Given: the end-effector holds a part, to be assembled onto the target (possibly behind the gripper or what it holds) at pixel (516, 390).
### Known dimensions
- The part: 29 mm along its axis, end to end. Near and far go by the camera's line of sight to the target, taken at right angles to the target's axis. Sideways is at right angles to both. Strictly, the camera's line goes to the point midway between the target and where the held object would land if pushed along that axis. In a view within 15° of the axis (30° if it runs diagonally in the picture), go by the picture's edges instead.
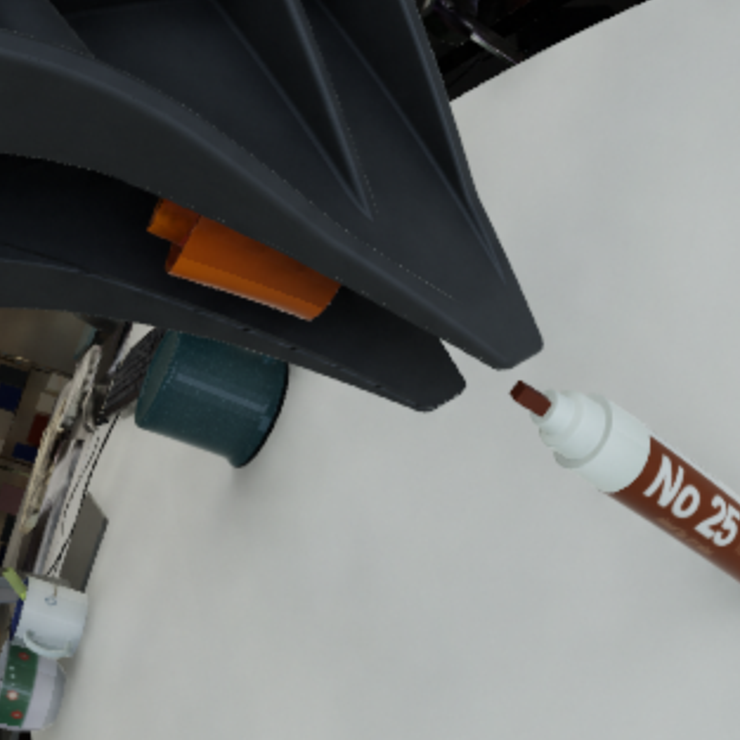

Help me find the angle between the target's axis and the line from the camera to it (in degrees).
56 deg
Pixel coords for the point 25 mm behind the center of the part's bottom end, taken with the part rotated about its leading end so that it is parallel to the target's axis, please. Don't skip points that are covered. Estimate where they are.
(181, 212)
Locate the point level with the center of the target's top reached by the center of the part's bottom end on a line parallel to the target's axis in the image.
(530, 390)
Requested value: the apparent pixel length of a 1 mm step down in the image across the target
5.2
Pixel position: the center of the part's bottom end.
(327, 278)
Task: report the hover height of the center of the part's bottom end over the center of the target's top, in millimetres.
44 mm
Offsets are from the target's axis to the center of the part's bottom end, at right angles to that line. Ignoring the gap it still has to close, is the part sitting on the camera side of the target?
Yes
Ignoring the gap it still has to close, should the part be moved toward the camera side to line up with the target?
No
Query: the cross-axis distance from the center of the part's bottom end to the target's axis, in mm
4 mm
